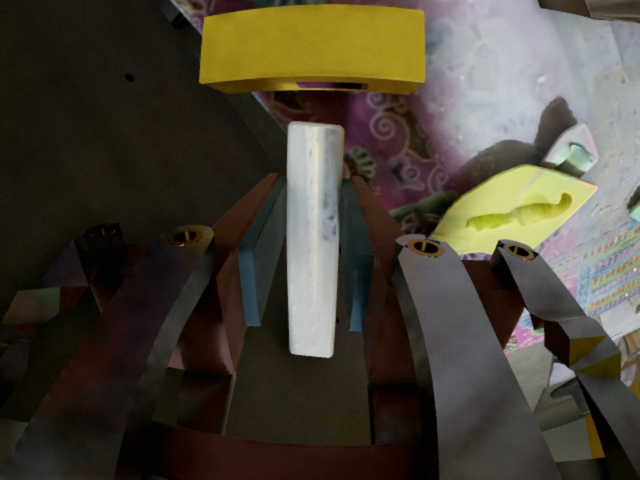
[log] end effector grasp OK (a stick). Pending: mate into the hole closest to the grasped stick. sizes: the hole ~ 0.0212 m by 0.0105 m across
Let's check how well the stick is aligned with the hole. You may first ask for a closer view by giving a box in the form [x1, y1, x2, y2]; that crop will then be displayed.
[160, 10, 430, 280]
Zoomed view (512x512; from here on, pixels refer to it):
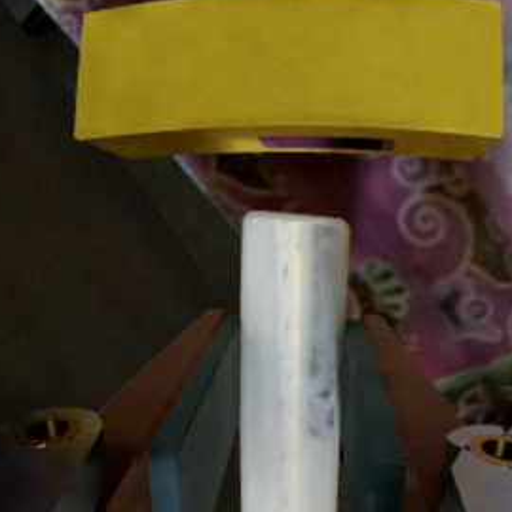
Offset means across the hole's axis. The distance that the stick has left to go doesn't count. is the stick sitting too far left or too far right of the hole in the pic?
too far left
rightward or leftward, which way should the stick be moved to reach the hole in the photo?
rightward
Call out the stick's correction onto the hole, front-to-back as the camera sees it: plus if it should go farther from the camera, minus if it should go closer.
+4.7 mm
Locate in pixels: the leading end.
(295, 212)
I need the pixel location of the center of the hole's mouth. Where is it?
(327, 143)
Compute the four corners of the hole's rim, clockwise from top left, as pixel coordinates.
(269, 137), (383, 139), (381, 150), (277, 147)
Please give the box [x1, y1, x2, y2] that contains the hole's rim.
[269, 137, 383, 150]
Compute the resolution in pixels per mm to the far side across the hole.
1.0
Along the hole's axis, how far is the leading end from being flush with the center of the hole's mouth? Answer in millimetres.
14.7 mm
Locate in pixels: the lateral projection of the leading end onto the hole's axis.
(325, 215)
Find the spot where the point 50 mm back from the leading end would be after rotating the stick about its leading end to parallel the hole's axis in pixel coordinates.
(289, 465)
